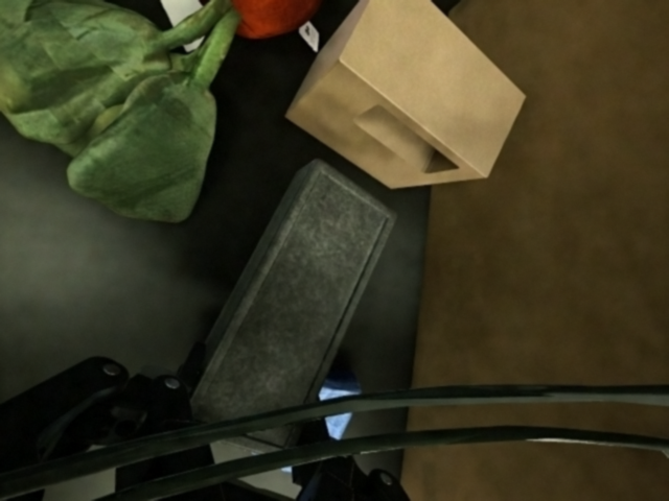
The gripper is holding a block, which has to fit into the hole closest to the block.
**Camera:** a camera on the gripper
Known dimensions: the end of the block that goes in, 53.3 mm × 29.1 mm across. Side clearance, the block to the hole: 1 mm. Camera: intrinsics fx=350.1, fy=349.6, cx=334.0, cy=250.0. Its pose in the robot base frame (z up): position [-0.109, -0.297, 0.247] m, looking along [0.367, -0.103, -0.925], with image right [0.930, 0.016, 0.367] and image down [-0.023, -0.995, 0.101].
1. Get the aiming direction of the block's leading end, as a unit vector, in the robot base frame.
[0.49, 0.86, -0.14]
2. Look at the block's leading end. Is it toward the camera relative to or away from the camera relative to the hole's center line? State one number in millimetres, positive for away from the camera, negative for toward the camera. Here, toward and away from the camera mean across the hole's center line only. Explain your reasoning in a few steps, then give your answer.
Leading end at [347, 190], hole at [404, 143]
Gap along the axis ≈ 35.1 mm
Pushed straight in, it lands at [376, 133]
Its miss has a component of 3.6 px away from the camera
Scale that way ≈ 0.82 px/mm
Offset = 3.6 / 0.82 = 4.4 mm
=> 4.4
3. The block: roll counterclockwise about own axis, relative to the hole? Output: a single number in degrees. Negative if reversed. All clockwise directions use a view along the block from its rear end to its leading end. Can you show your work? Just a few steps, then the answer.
Across its leading end, its midline runs from [307, 163] to [384, 215]
Matched to the hole, that would run from [307, 163] to [384, 215]
So it's rolled about 0°
=> 0
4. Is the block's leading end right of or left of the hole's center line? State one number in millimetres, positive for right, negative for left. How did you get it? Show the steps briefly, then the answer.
Leading end at [347, 190], hole at [404, 143]
Gap along the axis ≈ 35.1 mm
Pushed straight in, it lands at [376, 133]
Its miss has a component of 29.1 px left
Scale that way ≈ 1.88 px/mm
Offset = 29.1 / 1.88 = 15.5 mm
=> -15.5
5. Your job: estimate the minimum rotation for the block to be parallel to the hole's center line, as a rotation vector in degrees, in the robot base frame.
[7, -4, 2]
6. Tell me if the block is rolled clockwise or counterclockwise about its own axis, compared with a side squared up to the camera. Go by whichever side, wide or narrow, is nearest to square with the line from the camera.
Clockwise
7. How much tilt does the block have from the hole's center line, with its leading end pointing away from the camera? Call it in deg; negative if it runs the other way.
8
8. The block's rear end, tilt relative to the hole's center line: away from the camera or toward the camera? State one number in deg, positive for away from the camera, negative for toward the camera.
-8
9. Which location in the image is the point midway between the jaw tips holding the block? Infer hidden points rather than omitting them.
[249, 382]
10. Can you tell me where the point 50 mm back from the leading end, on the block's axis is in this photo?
[306, 275]
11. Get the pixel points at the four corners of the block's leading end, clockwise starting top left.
[297, 169], [318, 155], [399, 212], [370, 218]
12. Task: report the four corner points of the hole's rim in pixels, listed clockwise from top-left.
[350, 120], [378, 103], [461, 168], [424, 174]
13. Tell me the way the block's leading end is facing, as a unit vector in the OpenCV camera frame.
[0.42, -0.88, 0.23]
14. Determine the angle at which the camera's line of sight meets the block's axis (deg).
67°
